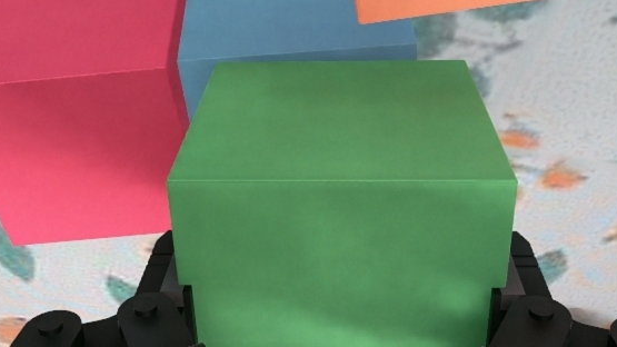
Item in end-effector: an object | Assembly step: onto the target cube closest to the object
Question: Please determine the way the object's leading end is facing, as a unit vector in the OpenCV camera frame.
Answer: [0.05, -0.45, 0.89]

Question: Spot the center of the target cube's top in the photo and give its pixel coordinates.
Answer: [304, 142]

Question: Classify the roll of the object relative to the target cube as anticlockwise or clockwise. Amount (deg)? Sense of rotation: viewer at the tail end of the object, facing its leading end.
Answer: Clockwise, 2°

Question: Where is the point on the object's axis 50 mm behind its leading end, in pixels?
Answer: [339, 264]

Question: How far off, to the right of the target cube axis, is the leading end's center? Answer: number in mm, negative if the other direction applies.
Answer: 10.5

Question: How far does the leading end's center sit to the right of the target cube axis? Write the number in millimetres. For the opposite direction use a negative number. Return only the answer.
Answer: 10.5

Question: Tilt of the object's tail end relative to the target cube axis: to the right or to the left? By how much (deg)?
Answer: Left, 3°

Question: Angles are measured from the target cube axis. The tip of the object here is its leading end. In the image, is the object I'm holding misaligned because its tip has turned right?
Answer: Yes

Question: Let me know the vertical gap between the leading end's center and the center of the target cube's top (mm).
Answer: 13.3 mm

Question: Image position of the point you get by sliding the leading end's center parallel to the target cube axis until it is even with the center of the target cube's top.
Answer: [336, 139]

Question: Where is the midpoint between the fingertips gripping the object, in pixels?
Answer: [340, 242]

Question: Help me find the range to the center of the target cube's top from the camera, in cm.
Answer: 23.9 cm

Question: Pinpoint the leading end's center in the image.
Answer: [339, 168]

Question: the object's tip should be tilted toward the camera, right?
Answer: yes

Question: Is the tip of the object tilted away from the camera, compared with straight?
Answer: Yes

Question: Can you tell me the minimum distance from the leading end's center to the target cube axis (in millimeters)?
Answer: 10.5 mm
